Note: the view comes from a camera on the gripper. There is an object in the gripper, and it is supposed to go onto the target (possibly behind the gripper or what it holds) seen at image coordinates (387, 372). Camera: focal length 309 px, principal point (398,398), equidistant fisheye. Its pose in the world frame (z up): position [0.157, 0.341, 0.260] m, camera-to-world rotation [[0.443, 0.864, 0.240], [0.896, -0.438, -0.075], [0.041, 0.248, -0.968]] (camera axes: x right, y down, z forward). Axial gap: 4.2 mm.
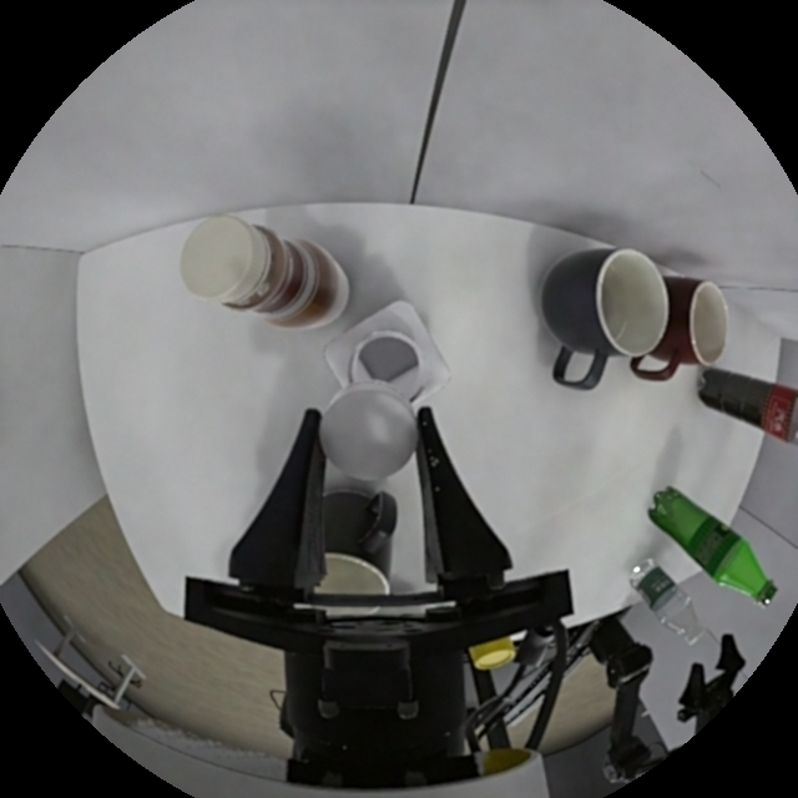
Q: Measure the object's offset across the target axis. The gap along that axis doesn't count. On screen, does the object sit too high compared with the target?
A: No
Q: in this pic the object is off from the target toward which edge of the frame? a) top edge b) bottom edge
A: b
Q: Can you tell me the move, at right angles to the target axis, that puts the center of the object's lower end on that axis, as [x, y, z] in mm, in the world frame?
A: [-17.0, 17.5, 0.0]
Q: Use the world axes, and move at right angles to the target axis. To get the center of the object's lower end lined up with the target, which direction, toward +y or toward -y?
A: +y
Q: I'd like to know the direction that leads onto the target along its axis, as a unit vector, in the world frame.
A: [0.00, 0.00, -1.00]
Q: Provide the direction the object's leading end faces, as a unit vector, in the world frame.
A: [-0.02, 0.02, -1.00]
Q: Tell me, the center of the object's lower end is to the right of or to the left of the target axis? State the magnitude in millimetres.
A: 8.1 mm left
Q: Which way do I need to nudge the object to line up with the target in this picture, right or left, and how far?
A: Right, 8.1 mm
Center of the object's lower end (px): (370,423)
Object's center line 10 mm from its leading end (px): (369,432)
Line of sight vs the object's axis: 21 degrees
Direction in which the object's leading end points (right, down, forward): [-0.04, -0.27, 0.96]
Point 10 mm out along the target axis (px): (387,376)
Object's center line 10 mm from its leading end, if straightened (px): (369,431)
